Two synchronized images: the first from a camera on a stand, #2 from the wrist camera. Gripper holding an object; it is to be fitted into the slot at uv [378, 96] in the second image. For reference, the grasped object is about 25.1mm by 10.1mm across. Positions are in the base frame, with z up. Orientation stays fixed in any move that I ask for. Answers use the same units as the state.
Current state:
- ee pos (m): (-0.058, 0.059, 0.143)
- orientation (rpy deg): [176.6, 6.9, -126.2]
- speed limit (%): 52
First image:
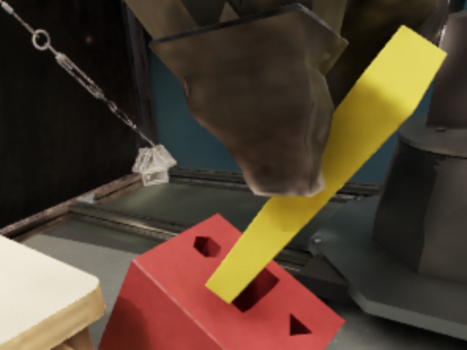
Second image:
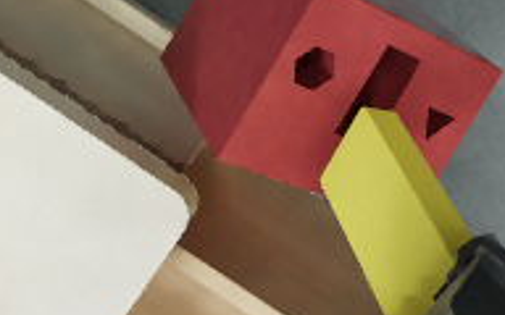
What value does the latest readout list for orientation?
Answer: [176.6, 6.9, -126.2]
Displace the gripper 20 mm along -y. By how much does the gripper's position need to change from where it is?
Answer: (0.000, -0.020, 0.000)
